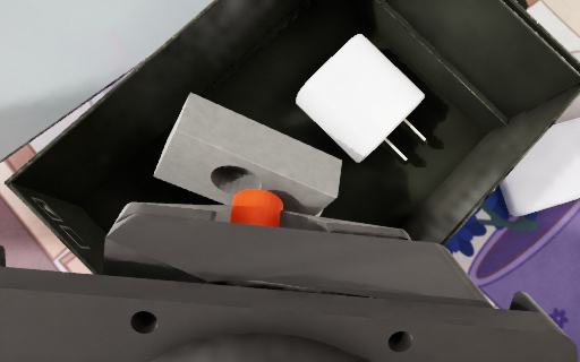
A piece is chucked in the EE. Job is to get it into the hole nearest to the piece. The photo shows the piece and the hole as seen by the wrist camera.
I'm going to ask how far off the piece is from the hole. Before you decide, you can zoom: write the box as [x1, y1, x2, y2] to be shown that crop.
[170, 120, 330, 280]
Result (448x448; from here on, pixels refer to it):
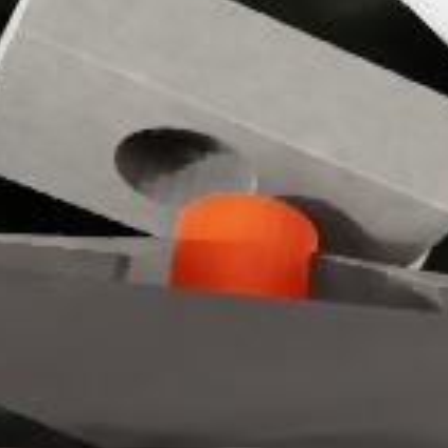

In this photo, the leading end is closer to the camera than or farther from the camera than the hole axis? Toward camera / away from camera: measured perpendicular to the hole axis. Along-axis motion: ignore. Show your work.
Leading end at [247, 233], hole at [185, 172]
Gap along the axis ≈ 5.7 mm
Pushed straight in, it lands at [255, 197]
Its miss has a component of 8.3 px farther from the camera
Scale that way ≈ 4.08 px/mm
Offset = 8.3 / 4.08 = 2.0 mm
=> farther
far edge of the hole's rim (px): [177, 209]
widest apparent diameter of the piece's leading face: 141 px
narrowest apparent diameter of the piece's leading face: 75 px
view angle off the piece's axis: 58°
